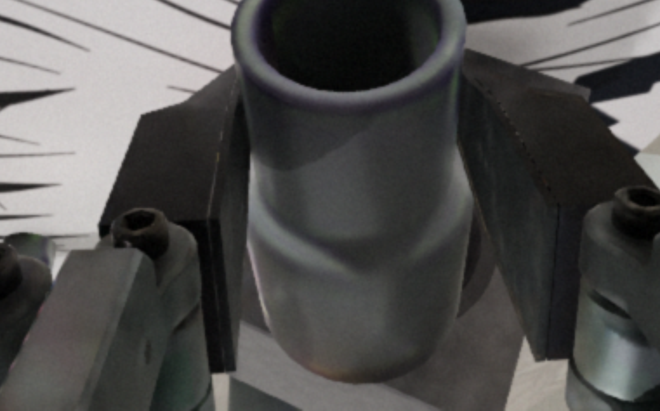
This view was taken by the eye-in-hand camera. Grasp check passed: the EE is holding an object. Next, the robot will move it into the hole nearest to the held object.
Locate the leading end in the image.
(359, 284)
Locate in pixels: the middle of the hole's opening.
(393, 231)
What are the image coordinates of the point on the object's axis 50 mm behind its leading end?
(352, 143)
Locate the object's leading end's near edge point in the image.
(338, 382)
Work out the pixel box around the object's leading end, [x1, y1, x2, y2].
[260, 201, 459, 383]
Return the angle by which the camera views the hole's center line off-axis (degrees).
28.8°
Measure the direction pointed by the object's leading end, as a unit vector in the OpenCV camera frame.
[0.07, 0.69, 0.72]
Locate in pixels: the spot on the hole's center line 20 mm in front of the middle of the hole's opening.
(402, 192)
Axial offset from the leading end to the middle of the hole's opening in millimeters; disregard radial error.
29 mm
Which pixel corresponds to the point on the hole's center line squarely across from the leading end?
(406, 174)
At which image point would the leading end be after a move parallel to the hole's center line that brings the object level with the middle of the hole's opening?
(350, 334)
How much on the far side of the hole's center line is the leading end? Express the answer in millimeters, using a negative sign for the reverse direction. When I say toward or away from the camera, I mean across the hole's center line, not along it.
-30
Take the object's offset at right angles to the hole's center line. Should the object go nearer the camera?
No
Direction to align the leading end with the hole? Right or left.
Right
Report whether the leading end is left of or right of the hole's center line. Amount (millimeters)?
Left, 6 mm
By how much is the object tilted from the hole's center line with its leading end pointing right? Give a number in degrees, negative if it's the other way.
6.0
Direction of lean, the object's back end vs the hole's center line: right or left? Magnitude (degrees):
Left, 6.0°
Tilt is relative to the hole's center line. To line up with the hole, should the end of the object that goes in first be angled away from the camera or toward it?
away
